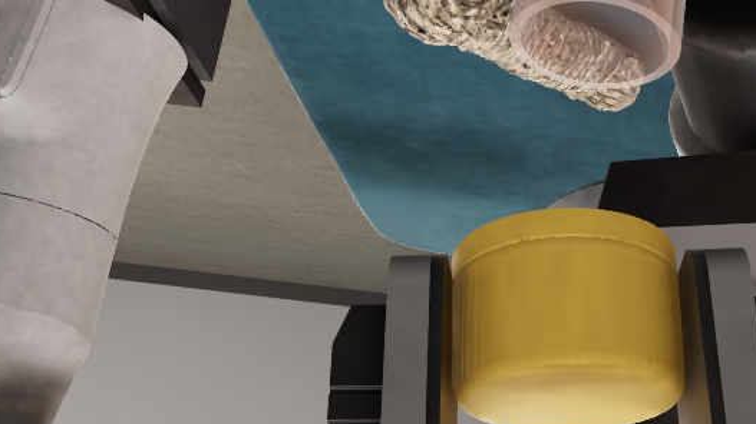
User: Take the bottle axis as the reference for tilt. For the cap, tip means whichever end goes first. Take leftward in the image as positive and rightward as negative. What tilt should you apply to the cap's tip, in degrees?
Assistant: -8°

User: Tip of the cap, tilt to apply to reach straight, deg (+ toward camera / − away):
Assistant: 8°

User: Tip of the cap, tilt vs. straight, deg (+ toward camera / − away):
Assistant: -8°

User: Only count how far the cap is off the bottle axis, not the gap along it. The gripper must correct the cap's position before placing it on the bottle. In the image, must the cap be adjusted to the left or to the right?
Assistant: To the right
